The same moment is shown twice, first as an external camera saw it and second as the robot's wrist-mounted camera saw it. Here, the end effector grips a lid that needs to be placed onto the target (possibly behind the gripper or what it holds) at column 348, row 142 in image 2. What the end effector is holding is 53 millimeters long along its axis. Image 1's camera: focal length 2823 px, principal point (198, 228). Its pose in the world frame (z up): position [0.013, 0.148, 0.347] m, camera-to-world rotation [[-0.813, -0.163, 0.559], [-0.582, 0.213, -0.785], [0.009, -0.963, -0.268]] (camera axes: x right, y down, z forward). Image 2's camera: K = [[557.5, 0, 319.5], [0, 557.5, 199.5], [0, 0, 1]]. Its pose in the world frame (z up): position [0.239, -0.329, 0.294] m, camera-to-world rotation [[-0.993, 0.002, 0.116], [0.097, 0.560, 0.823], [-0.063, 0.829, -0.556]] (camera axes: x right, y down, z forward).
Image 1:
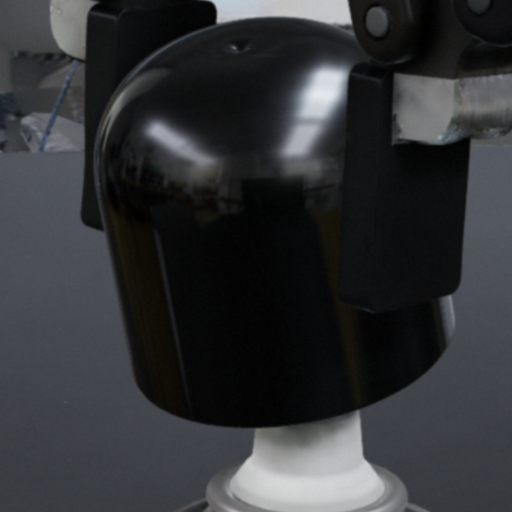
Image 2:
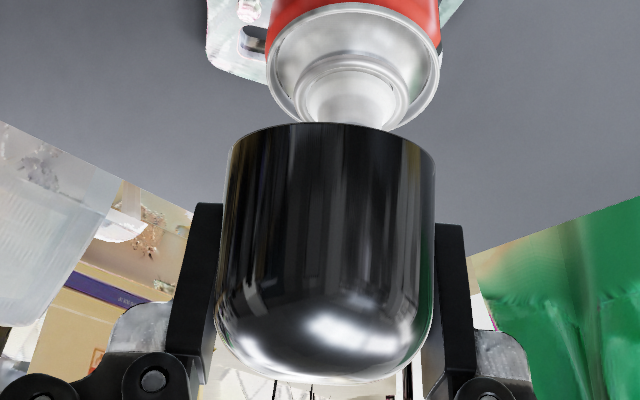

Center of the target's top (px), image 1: (308, 405)
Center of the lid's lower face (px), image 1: (292, 342)
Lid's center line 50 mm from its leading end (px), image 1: (241, 62)
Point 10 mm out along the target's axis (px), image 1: (309, 346)
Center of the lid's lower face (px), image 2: (331, 168)
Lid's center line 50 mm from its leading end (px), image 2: (316, 371)
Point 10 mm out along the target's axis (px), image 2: (347, 172)
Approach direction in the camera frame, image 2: [0.06, -0.83, 0.56]
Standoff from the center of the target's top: 9.5 mm
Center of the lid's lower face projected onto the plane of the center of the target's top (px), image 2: (333, 139)
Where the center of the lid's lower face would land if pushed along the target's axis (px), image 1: (291, 398)
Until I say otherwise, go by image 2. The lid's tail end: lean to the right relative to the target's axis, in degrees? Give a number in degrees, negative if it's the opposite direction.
-1
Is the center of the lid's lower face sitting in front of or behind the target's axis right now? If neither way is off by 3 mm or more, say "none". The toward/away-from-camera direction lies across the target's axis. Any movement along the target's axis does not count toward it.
none
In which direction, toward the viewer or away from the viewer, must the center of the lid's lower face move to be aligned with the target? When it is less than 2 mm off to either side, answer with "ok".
ok
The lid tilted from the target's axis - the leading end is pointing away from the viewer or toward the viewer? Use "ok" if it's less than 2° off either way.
Toward
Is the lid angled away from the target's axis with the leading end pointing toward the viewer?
Yes
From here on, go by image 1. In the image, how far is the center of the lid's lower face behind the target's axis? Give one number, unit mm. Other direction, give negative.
3.2
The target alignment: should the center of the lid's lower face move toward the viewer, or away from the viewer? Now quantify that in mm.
Toward, 3.2 mm
